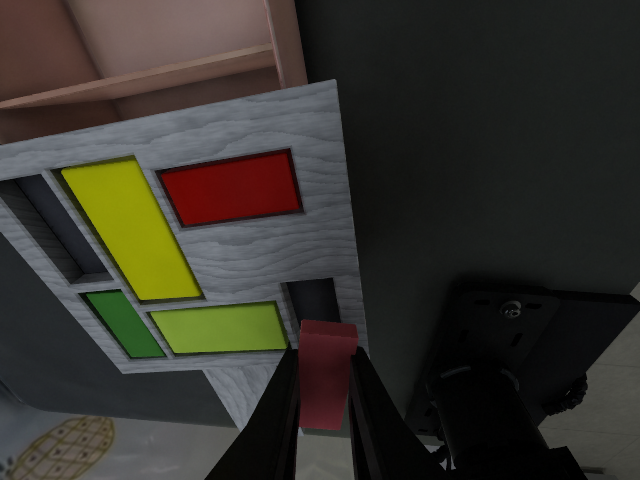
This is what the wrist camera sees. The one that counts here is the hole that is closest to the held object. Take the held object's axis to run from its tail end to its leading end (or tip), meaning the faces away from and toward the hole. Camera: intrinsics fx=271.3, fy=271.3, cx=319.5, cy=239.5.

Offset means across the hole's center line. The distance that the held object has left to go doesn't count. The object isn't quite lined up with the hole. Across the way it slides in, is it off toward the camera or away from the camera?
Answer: away

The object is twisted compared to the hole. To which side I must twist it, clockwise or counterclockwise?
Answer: Counterclockwise

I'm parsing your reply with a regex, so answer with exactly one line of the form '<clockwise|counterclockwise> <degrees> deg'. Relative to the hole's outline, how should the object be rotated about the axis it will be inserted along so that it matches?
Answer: counterclockwise 16 deg

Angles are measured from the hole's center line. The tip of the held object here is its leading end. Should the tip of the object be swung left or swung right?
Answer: It should be swung right.

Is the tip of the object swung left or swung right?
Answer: It's swung left.

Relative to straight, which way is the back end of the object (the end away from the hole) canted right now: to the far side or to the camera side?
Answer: Camera side

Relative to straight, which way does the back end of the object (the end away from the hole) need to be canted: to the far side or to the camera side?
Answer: Far side

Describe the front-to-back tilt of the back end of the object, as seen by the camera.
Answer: Leaning toward the camera

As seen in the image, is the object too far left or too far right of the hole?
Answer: Too far right

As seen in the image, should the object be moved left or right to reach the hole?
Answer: Left

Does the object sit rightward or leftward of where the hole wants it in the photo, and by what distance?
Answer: Rightward, 4 mm

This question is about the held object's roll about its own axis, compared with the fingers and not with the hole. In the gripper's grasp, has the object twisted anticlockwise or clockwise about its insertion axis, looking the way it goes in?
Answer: Clockwise

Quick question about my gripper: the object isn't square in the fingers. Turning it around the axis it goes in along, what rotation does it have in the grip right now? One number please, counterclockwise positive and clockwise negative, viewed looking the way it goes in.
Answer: -7°

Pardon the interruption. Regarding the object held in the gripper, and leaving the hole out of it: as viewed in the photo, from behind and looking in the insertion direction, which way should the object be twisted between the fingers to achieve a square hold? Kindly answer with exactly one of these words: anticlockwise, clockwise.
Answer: anticlockwise
